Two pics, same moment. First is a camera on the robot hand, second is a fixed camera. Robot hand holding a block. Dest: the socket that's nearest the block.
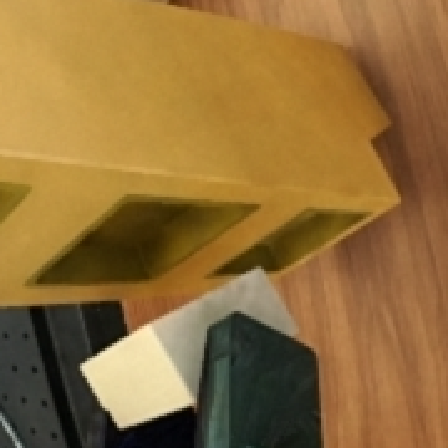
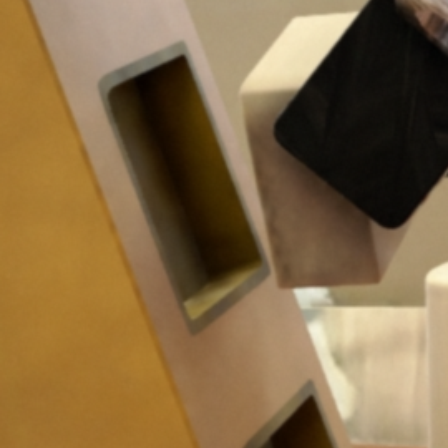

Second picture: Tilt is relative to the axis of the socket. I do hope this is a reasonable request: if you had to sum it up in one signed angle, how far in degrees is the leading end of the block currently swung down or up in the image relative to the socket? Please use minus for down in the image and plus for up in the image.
+13°

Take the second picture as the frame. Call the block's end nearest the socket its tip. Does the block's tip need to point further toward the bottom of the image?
Yes

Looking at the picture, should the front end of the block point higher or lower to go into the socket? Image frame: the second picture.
lower
